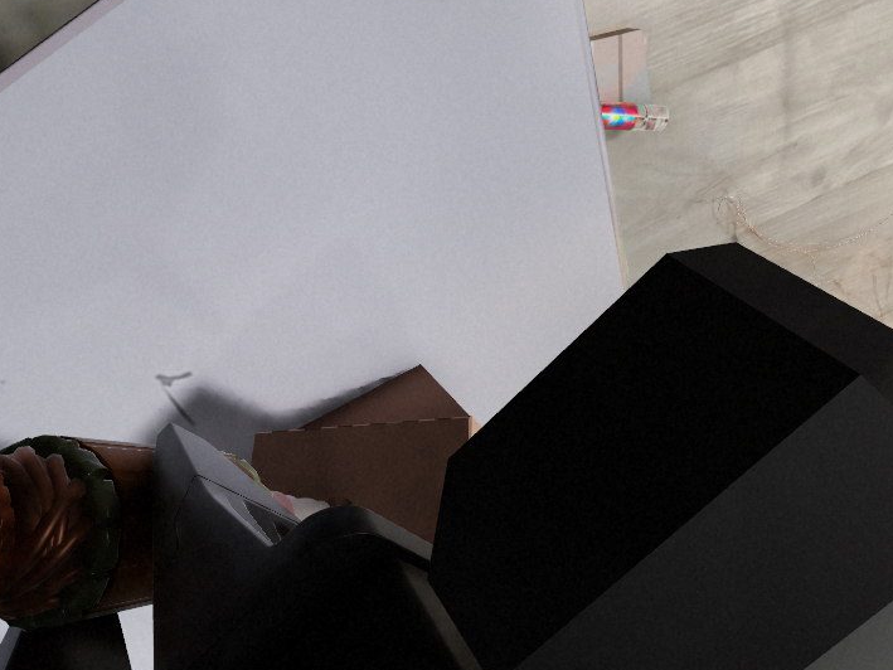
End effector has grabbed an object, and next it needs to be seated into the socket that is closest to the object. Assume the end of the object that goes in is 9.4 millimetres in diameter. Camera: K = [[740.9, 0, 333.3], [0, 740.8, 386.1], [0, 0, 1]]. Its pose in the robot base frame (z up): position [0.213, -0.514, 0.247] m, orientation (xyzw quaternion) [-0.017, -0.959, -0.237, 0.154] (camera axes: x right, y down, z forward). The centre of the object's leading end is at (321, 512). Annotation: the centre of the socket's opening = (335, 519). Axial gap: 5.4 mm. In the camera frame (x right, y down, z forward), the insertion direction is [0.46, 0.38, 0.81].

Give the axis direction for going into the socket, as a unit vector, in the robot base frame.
[-0.63, 0.69, -0.37]

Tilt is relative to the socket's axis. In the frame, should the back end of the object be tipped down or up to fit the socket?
up

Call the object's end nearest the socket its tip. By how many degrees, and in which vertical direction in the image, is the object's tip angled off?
11° up

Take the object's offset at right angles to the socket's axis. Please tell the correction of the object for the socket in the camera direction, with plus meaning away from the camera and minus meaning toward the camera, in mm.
-2.5 mm

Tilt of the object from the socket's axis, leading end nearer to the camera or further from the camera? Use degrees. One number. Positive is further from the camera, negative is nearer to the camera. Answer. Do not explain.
+11

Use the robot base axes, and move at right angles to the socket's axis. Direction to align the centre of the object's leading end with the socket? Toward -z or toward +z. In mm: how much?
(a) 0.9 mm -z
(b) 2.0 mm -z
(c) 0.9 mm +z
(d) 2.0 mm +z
d

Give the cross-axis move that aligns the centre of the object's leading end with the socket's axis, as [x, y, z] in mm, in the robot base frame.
[-1.5, -0.3, 2.0]

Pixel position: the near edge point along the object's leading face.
(332, 517)

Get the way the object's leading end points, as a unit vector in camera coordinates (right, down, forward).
[0.38, 0.13, 0.91]

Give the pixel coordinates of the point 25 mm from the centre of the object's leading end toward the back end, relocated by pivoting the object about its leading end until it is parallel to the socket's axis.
(280, 492)

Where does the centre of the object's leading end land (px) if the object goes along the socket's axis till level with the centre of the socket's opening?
(329, 516)
